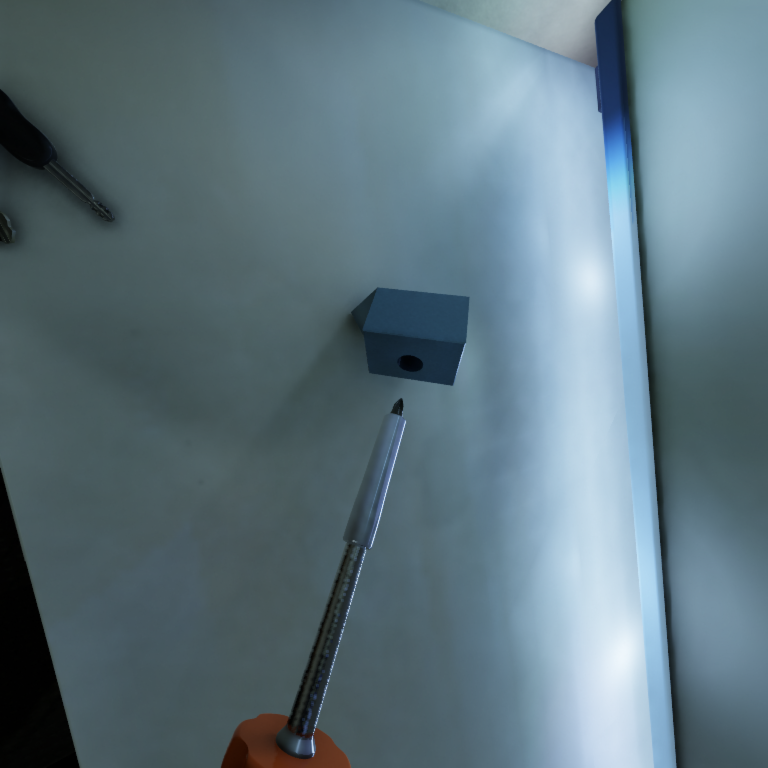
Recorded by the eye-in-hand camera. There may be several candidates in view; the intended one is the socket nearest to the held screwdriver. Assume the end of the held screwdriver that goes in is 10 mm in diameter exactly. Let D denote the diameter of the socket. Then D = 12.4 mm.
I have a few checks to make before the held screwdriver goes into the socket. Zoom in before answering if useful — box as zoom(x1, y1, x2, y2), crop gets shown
zoom(350, 320, 510, 480)
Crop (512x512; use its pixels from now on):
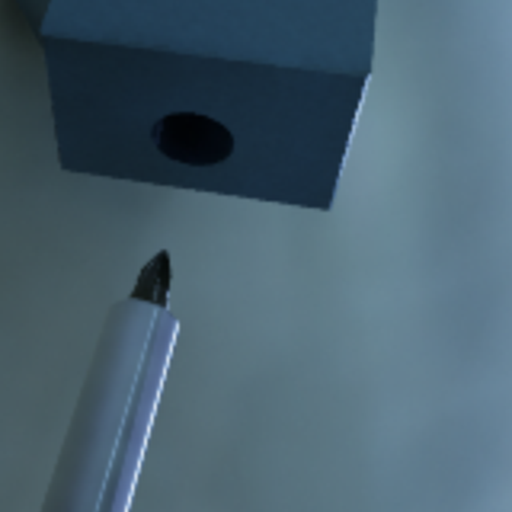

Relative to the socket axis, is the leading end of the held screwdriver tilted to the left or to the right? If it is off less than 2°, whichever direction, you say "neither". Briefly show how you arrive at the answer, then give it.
Leading end at (164, 252)
30 mm back along its center line: (104, 449)
If it were straight, that would be at (120, 458)
The difference has a component of 17.8 px to the left
At about 8.2 px/mm, that's 17.8 / 8.2 = 2.2 mm
Its tail end leans asin(2.2 / 30) = 4° that way, so its leading end points to the right
So: Right

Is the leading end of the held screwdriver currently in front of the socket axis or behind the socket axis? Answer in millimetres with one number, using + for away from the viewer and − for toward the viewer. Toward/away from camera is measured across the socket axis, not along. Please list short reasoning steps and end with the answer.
Leading end at (164, 252), socket at (192, 140)
Gap along the axis ≈ 18.1 mm
Pushed straight in, it lands at (186, 151)
Its miss has a component of 12.4 px away from the viewer
Scale that way ≈ 4.05 px/mm
Offset = 12.4 / 4.05 = 3.1 mm
So: +3.1

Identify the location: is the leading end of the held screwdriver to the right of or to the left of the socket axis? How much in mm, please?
0.5 mm left

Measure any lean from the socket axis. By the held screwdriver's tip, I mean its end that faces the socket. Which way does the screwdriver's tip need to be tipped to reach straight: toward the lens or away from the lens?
Toward the lens, by 3°.

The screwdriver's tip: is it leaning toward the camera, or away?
away

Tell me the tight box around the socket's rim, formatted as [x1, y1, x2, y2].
[151, 112, 233, 165]

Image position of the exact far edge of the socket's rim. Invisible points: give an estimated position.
(187, 164)

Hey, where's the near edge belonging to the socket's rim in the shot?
(197, 113)

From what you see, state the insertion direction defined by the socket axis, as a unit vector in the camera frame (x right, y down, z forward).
[0.21, -0.82, 0.54]

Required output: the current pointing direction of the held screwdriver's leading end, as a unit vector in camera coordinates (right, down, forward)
[0.28, -0.77, 0.57]

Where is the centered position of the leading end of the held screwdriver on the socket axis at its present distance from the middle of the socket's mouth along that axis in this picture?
(170, 241)
